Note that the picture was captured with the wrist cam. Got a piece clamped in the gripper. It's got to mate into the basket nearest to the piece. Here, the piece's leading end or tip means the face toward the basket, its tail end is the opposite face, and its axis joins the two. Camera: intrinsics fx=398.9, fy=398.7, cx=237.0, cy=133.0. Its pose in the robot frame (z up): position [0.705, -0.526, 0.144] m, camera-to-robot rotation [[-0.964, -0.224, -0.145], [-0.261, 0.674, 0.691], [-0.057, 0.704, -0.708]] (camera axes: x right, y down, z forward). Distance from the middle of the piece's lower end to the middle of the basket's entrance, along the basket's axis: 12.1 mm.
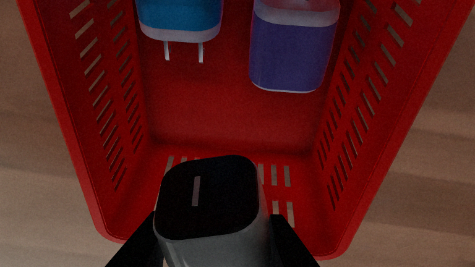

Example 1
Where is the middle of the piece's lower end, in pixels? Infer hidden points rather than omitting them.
(219, 191)
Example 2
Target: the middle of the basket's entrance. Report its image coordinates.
(228, 145)
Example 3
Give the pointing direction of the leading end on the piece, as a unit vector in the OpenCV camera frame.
[-0.01, -0.60, 0.80]
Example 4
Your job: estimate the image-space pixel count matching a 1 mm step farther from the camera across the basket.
2.1
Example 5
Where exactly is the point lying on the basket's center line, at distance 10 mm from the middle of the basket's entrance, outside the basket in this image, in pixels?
(225, 168)
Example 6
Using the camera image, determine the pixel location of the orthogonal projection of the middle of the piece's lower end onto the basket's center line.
(225, 173)
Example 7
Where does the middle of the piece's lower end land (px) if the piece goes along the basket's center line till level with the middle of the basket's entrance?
(223, 163)
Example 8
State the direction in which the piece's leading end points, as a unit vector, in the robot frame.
[0.03, 0.15, -0.99]
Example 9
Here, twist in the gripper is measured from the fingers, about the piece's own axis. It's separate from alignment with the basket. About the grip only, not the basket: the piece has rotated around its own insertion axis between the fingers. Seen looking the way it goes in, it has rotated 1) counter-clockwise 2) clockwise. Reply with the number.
1
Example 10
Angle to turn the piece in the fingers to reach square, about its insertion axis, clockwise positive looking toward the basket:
+13°
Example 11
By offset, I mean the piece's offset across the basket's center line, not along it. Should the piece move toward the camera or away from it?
toward
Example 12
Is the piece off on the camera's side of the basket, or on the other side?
the other side
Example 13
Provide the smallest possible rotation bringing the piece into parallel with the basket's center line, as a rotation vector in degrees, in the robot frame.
[-8, 2, 0]
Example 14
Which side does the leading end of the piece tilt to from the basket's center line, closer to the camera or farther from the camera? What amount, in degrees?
8° farther
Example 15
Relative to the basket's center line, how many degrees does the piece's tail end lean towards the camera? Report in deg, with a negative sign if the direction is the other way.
8
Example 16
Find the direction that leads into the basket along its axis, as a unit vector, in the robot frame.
[0.00, 0.00, -1.00]
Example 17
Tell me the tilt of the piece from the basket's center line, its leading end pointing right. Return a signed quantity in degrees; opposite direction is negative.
-3
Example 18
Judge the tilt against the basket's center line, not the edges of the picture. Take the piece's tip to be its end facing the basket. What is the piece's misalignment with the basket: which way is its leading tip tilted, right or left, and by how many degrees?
Left, 3 degrees
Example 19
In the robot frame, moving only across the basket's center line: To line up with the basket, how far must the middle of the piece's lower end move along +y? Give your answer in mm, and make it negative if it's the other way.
-9
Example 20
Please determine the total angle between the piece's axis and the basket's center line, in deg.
9
